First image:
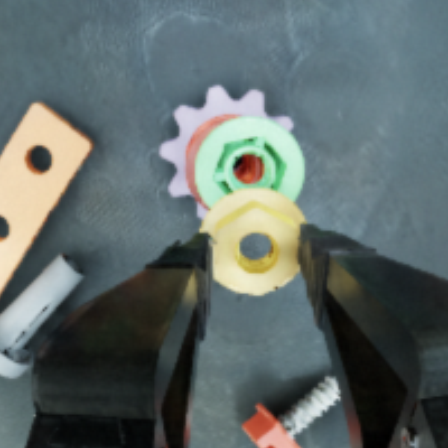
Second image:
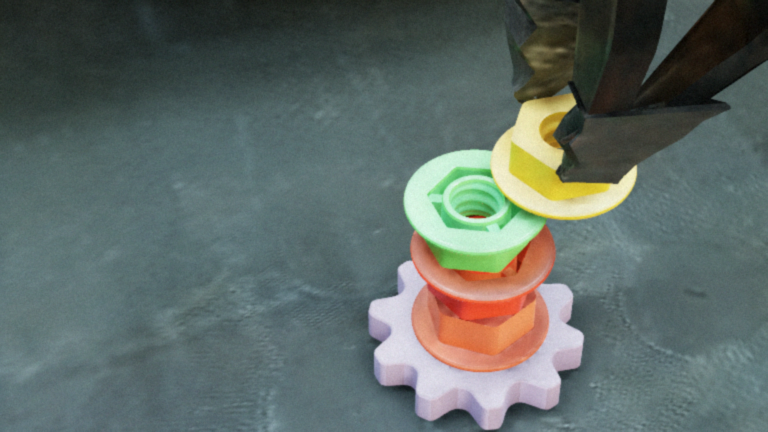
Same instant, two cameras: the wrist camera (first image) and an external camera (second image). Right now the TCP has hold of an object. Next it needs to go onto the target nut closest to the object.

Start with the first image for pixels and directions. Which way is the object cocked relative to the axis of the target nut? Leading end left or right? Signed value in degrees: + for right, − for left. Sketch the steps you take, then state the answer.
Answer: Leading end at (254, 241)
10 mm back along its center line: (256, 250)
If it were straight, that would be at (256, 250)
The difference has a component of 0.4 px left
At about 3.39 px/mm, that's 0.4 / 3.39 = 0.1 mm
Its tail end leans asin(0.1 / 10) = 1° that way, so its leading end points right
Answer: 1
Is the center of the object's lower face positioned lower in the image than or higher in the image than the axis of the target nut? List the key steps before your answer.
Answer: Leading end at (254, 241), target nut at (250, 171)
Gap along the axis ≈ 3.9 mm
Pushed straight on, it lands at (253, 237)
Its miss has a component of 65.7 px toward the bottom of the picture
Scale that way ≈ 3.1 px/mm
Offset = 65.7 / 3.1 = 21.2 mm
Answer: lower
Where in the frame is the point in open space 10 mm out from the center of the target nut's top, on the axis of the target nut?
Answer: (252, 177)
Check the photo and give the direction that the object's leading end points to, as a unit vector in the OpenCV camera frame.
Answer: [0.01, -0.19, 0.98]
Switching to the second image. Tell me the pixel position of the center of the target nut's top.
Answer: (476, 197)
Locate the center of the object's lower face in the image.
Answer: (562, 169)
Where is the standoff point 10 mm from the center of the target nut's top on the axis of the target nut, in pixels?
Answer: (478, 167)
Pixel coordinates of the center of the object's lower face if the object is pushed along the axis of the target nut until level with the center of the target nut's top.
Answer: (561, 181)
